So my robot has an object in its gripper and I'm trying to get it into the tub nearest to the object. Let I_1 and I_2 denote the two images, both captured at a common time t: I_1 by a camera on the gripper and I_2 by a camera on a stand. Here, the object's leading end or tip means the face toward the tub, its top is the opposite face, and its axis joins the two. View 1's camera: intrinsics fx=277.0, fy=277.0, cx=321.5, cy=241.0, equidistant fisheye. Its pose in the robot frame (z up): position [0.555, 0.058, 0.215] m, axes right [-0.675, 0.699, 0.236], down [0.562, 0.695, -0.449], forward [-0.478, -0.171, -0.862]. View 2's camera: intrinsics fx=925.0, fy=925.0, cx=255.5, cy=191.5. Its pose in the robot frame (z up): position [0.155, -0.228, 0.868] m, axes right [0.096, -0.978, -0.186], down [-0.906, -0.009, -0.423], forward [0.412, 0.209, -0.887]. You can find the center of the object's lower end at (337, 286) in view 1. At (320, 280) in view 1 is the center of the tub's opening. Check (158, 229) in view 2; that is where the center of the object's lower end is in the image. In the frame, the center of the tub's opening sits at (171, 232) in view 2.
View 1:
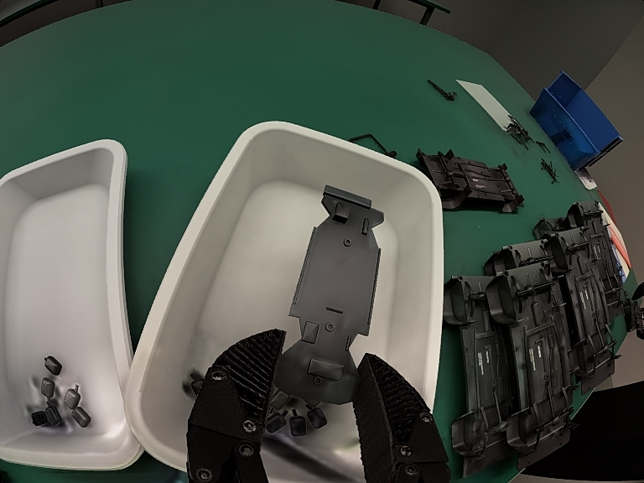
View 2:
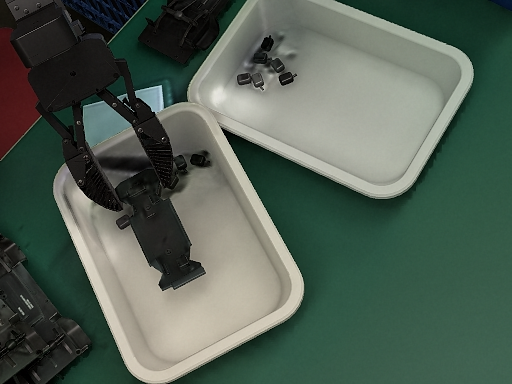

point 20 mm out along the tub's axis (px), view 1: (328, 268)
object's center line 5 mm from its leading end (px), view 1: (339, 283)
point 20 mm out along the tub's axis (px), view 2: (165, 224)
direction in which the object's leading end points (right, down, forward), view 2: [0.19, 0.43, 0.88]
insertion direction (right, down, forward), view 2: [0.19, 0.42, 0.89]
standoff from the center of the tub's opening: 8.9 mm
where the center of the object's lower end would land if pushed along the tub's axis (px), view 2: (161, 232)
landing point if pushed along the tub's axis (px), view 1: (333, 290)
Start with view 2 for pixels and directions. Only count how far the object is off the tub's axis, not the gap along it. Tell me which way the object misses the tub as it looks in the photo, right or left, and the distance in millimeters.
Left, 10.1 millimeters
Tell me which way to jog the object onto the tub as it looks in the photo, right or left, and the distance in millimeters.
Right, 10.1 millimeters
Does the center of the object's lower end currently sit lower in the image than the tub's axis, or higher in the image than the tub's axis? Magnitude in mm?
lower, 0.1 mm
